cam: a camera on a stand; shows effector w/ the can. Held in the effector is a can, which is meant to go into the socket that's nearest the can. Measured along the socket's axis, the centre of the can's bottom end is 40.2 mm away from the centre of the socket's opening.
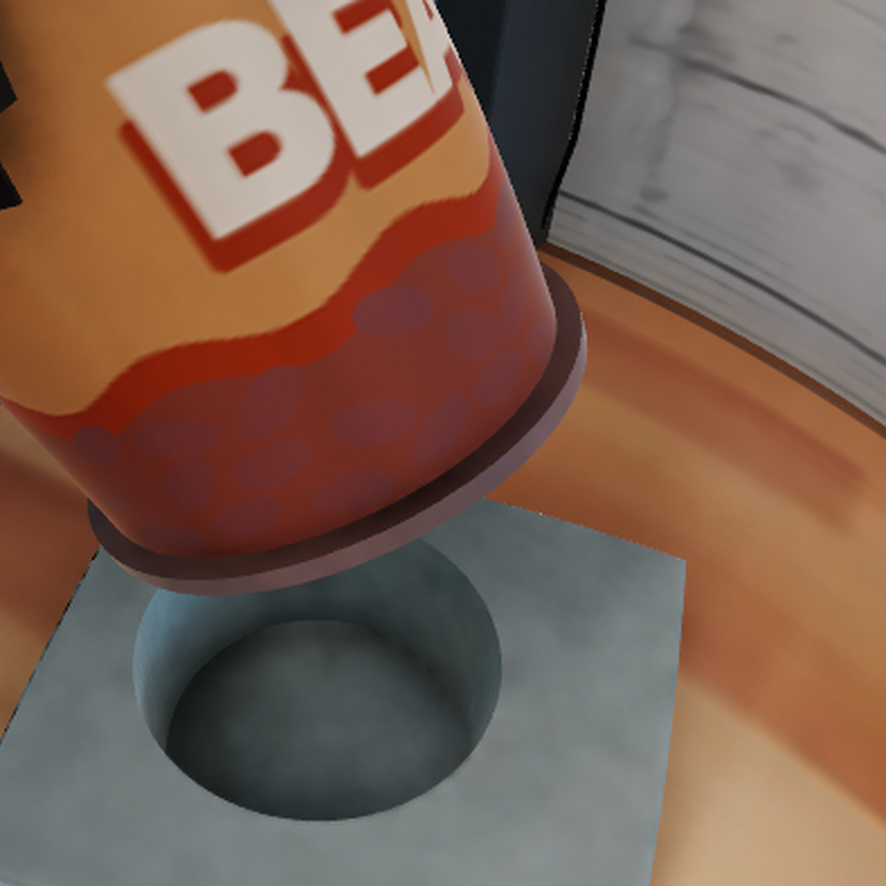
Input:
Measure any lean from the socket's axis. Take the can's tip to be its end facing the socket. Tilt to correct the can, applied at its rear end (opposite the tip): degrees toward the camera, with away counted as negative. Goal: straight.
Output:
5.4°
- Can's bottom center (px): [321, 391]
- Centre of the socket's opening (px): [317, 648]
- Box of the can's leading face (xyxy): [99, 254, 587, 594]
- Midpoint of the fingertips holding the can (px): [20, 21]
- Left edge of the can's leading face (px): [102, 480]
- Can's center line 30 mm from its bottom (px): [130, 96]
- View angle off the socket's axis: 33.2 degrees
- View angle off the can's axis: 59.6 degrees
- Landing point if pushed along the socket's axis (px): [318, 645]
